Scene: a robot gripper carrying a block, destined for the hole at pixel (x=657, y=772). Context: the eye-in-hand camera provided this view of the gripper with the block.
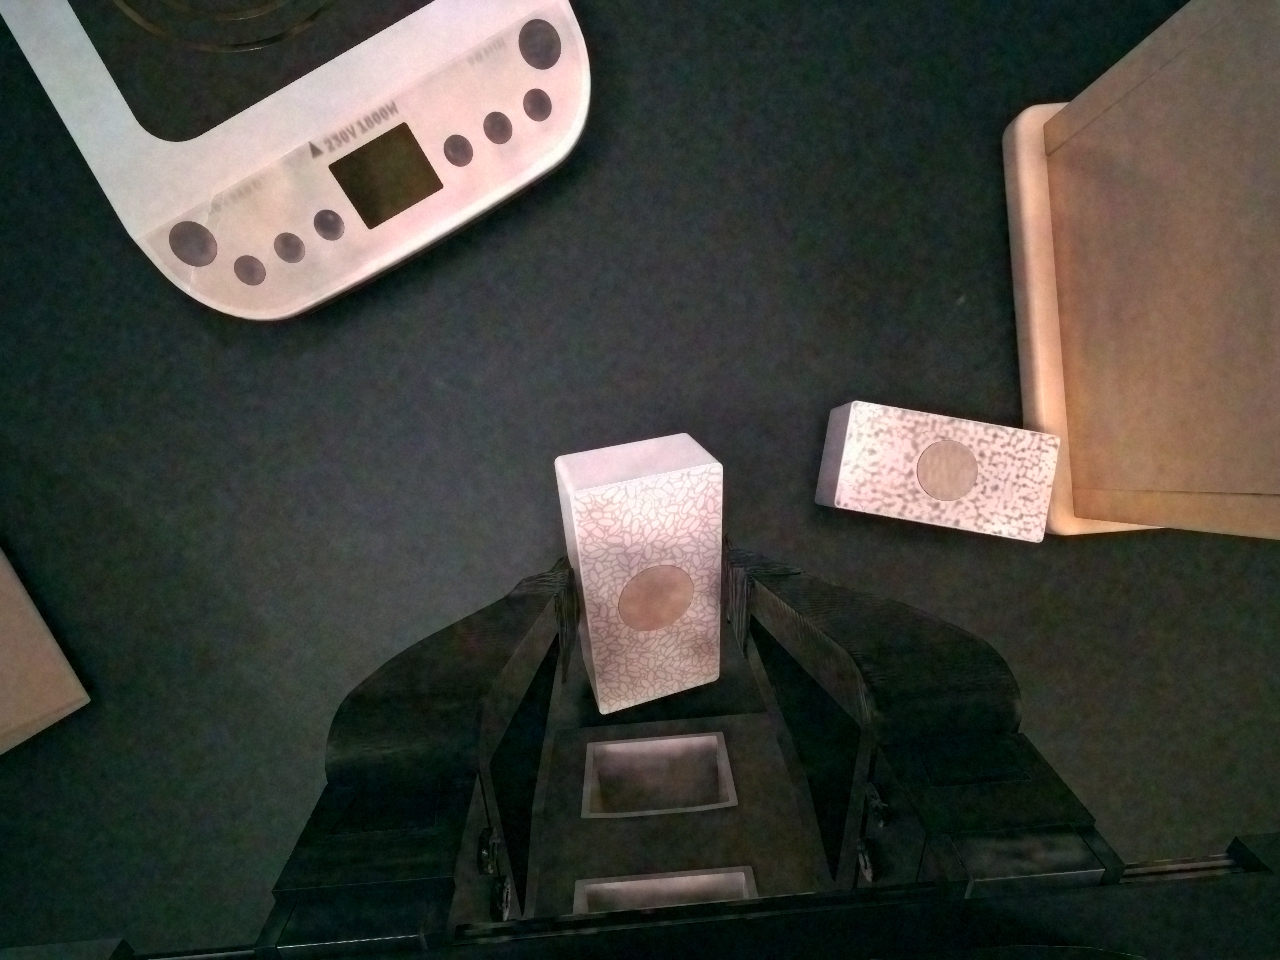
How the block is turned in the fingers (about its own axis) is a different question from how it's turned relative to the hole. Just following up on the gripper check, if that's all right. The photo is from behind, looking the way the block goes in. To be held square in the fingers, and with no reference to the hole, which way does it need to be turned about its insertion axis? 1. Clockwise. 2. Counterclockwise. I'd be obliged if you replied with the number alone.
1

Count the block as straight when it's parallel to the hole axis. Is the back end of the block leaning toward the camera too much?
Yes

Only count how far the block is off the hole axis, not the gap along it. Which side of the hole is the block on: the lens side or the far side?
the far side

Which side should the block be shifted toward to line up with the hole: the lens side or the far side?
the lens side

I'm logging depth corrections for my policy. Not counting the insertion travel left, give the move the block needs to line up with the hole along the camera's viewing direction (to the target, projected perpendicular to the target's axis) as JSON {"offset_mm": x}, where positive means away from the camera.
{"offset_mm": -14.9}

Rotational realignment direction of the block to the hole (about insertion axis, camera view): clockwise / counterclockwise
clockwise
